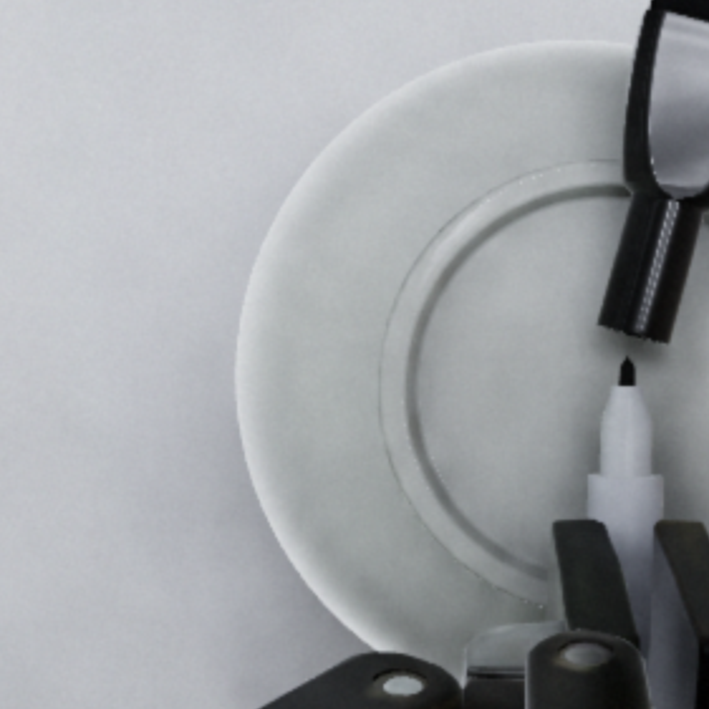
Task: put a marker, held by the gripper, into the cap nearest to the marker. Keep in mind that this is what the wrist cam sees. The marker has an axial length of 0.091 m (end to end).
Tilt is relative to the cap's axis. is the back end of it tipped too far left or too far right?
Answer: right
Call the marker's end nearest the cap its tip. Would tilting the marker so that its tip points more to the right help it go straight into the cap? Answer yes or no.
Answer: yes
